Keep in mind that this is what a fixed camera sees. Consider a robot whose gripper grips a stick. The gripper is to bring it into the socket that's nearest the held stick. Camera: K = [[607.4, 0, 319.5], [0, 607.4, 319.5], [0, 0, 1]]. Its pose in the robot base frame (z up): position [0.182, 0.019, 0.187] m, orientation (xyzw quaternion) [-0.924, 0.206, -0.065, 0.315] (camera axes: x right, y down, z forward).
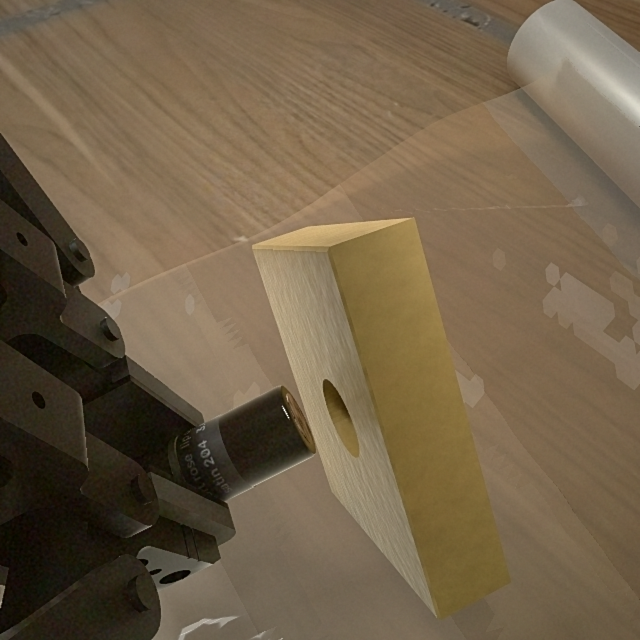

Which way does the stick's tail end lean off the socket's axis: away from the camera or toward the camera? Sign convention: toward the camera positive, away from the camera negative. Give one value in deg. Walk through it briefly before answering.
If it were straight, the stick would be seen about 81° from end-on
It's seen about 99° from end-on
Its tail end leans 99 - 81 = 18° away from the camera, so its leading end points toward the camera
Answer: -18
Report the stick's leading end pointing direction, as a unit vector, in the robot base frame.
[0.95, -0.08, 0.32]
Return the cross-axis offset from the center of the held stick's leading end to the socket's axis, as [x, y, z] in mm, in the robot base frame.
[0.0, -1.5, -5.0]
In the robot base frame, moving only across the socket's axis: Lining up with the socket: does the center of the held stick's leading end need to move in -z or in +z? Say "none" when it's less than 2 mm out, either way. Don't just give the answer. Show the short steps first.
Move down in the image ≈ 3.5 mm, along [0.00, -0.90, -0.44]
Move away from the camera ≈ 3.9 mm, along [0.00, 0.44, -0.90]
z: 3.5 × -0.44 + 3.9 × -0.9 = -5.0 mm
Answer: -z
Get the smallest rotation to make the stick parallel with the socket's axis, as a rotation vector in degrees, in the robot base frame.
[0, 19, 5]
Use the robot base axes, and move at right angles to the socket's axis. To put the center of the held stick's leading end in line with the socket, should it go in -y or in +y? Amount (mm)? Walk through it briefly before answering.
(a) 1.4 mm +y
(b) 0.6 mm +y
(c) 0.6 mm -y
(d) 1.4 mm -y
Move down in the image ≈ 3.5 mm, along [0.00, -0.90, -0.44]
Move away from the camera ≈ 3.9 mm, along [0.00, 0.44, -0.90]
y: 3.5 × -0.9 + 3.9 × 0.44 = -1.4 mm
Answer: d
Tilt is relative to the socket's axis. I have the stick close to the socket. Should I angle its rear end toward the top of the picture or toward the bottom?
Top
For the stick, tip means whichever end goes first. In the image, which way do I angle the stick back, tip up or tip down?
Tip down
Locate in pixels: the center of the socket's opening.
(340, 418)
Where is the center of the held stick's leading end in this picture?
(300, 418)
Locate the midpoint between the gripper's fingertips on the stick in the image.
(169, 484)
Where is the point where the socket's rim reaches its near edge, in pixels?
(349, 414)
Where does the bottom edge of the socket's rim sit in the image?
(356, 457)
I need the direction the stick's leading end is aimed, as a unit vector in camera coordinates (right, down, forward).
[0.89, -0.46, -0.06]
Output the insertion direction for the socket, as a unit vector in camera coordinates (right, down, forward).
[0.91, -0.34, 0.25]
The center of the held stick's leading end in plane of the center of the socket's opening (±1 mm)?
no
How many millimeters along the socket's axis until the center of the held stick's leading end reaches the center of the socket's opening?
9.6 mm
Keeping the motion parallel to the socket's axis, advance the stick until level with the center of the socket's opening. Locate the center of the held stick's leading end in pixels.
(337, 402)
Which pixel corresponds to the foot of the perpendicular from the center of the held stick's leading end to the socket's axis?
(303, 433)
